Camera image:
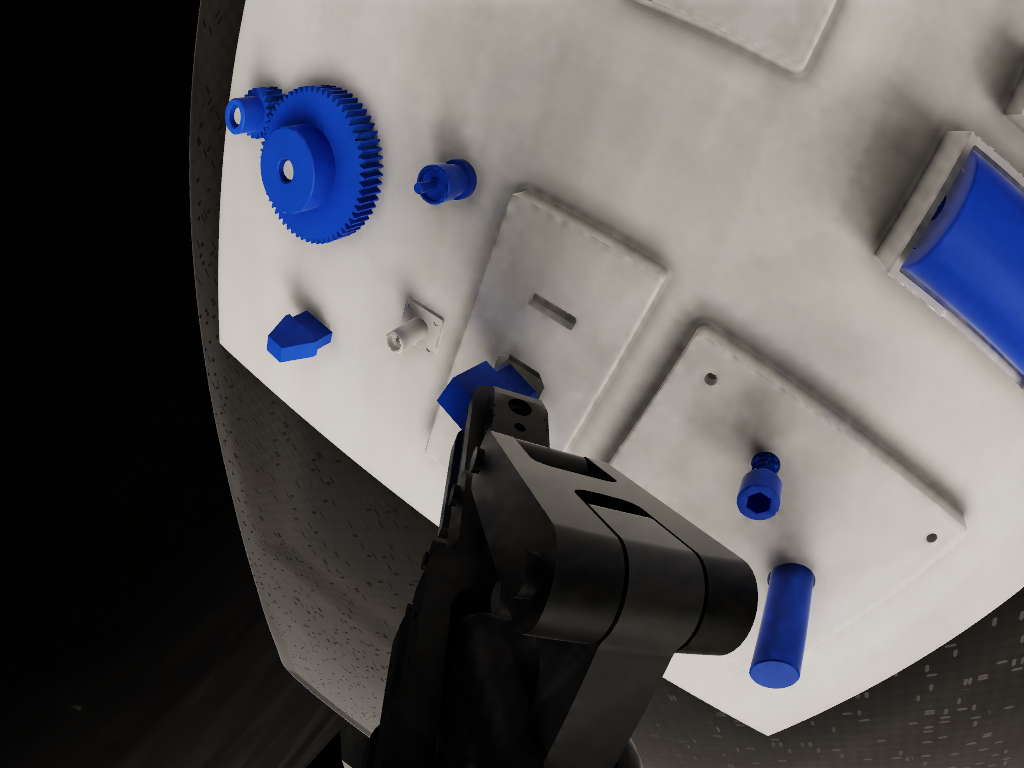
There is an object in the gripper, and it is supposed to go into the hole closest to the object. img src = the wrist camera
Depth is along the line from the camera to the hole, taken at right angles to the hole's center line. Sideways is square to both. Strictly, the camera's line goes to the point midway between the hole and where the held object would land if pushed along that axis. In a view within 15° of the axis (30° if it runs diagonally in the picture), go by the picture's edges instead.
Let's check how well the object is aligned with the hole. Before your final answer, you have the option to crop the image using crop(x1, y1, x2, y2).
crop(480, 330, 580, 430)
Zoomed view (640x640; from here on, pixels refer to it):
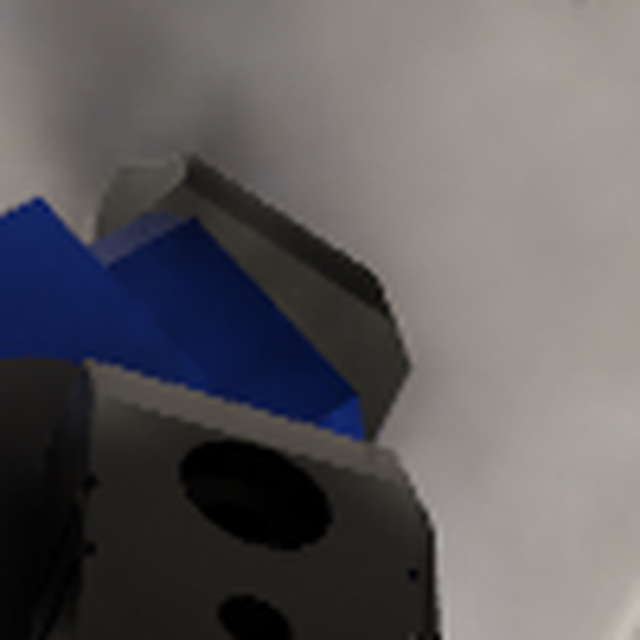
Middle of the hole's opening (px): [250, 291]
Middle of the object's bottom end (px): [237, 350]
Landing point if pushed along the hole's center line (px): [251, 338]
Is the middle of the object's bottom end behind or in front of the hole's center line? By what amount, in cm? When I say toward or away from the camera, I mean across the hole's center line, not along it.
0.21 cm behind
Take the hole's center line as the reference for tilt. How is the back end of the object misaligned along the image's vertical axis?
Tilted up
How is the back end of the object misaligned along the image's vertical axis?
Tilted up
